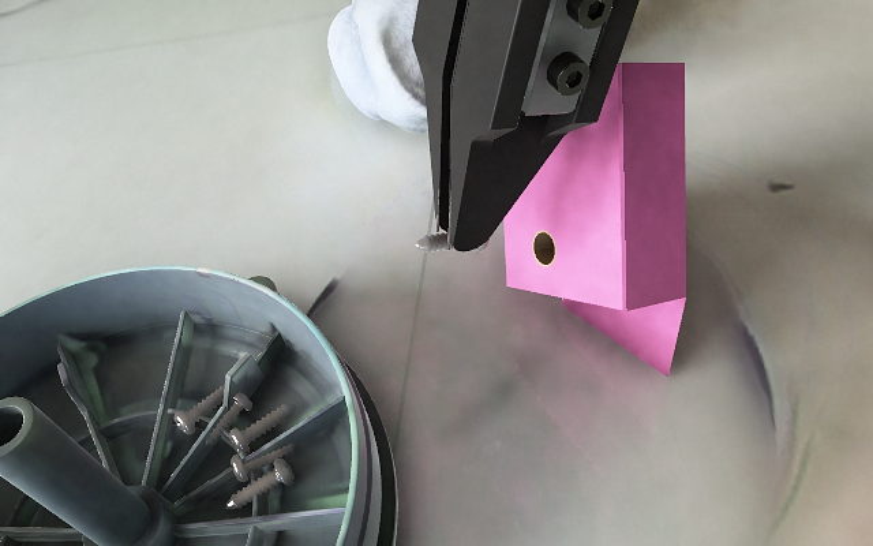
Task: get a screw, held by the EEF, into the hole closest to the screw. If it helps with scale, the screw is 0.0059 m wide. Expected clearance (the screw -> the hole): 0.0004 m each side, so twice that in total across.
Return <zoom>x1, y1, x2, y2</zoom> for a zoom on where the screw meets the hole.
<zoom>370, 80, 620, 330</zoom>
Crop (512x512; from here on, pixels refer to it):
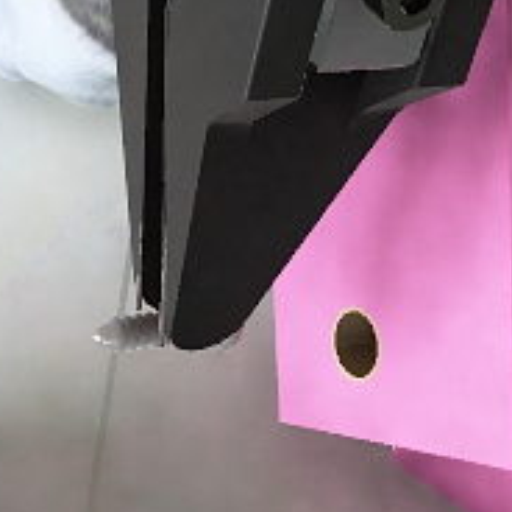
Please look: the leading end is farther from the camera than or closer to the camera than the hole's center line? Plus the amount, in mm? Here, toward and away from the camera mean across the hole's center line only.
1.3 mm closer
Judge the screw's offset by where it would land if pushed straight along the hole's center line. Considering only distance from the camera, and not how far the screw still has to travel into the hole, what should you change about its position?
Move it farther from the camera
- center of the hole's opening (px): [355, 344]
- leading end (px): [231, 318]
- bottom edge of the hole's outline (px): [360, 378]
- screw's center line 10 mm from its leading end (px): [142, 331]
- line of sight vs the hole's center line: 51°
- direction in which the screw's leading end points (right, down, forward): [0.85, -0.14, 0.50]
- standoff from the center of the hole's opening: 15.7 mm
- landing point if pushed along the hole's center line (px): [357, 300]
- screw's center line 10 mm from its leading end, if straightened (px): [143, 331]
